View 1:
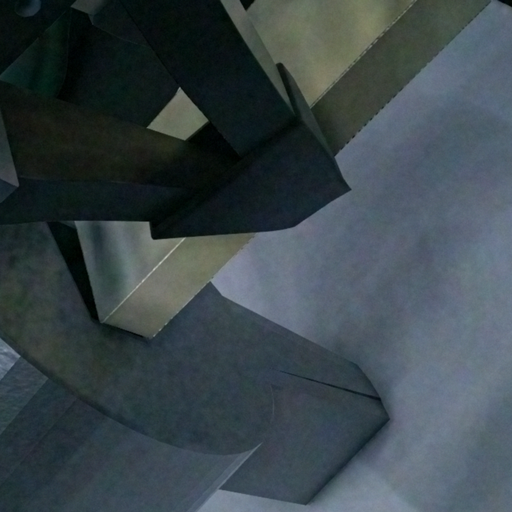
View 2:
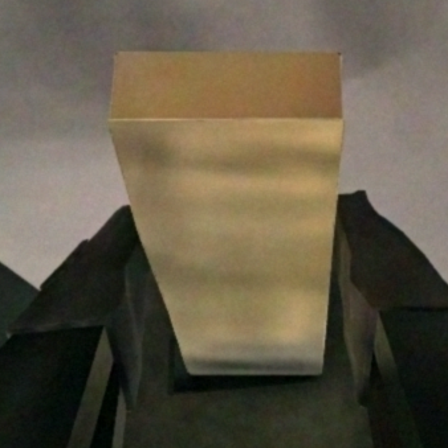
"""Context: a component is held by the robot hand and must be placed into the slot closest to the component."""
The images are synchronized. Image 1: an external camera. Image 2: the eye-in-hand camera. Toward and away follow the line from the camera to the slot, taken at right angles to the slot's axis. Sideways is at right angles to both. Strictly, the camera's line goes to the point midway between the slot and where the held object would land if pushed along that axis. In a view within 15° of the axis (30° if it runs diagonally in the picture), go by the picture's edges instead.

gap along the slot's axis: 0.28 cm
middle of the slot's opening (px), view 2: (240, 358)
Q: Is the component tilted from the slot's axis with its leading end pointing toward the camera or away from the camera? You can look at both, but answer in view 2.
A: away
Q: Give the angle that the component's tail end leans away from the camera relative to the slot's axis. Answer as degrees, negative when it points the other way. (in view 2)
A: -7
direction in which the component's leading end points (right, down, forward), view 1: [-0.61, 0.60, 0.52]
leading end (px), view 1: (109, 276)
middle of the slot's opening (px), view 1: (92, 275)
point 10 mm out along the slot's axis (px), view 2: (229, 334)
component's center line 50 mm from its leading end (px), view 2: (241, 212)
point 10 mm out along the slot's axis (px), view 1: (129, 231)
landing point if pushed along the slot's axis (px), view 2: (258, 356)
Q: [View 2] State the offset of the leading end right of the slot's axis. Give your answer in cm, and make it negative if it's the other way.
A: 0.31
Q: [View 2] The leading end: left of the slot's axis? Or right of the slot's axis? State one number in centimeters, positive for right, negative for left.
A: 0.31
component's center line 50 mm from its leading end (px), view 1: (309, 63)
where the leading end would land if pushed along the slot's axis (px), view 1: (99, 288)
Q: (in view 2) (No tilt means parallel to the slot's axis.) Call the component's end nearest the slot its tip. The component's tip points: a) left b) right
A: a
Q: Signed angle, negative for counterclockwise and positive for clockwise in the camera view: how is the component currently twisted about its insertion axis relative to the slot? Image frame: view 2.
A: 2°
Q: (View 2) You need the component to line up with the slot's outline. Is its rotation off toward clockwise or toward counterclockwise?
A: It's off toward clockwise.
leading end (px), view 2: (255, 350)
